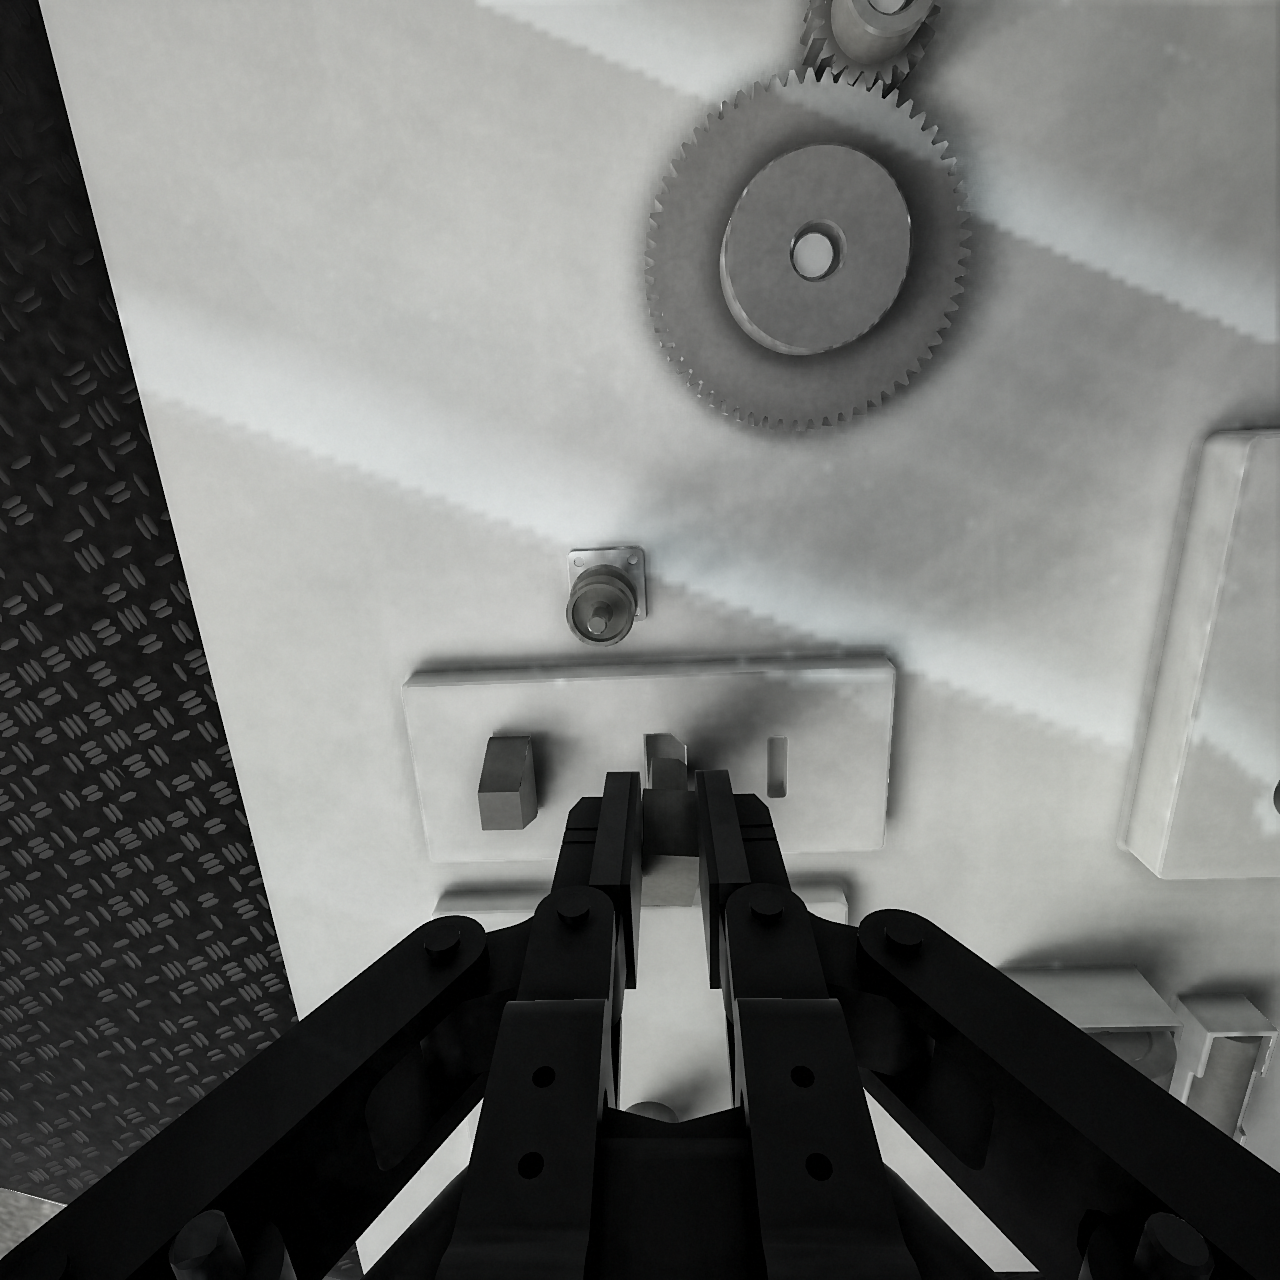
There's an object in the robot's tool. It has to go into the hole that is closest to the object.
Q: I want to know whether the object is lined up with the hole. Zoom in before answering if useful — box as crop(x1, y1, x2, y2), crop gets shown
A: crop(550, 700, 770, 920)
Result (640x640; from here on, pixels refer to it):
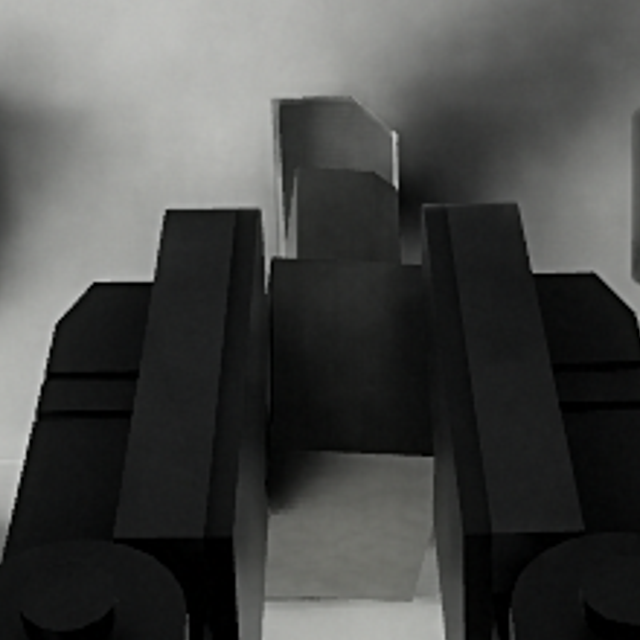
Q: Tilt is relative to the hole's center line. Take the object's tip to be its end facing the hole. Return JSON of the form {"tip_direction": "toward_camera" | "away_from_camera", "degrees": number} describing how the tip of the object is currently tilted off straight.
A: {"tip_direction": "toward_camera", "degrees": 25}
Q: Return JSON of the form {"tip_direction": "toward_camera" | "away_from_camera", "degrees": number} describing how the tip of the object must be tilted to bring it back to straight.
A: {"tip_direction": "away_from_camera", "degrees": 25}
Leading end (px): (338, 232)
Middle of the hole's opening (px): (337, 198)
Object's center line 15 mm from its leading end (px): (341, 396)
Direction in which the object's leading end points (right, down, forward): [0.01, -0.68, 0.73]
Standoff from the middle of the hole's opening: 6.2 mm
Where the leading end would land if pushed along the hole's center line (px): (337, 195)
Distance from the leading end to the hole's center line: 0.3 mm
